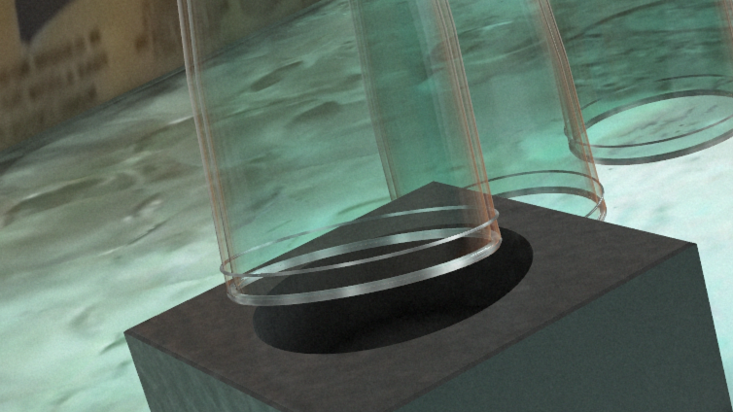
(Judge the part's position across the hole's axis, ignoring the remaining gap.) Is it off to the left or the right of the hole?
left

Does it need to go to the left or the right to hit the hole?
right

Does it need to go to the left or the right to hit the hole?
right

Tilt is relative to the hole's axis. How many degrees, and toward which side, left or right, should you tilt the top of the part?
4.4 degrees, left

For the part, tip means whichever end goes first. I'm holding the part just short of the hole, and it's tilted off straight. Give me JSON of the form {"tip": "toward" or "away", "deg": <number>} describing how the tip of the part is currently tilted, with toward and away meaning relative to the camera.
{"tip": "toward", "deg": 11.8}

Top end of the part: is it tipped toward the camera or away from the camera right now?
away

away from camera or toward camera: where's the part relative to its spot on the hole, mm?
toward camera, 4.9 mm
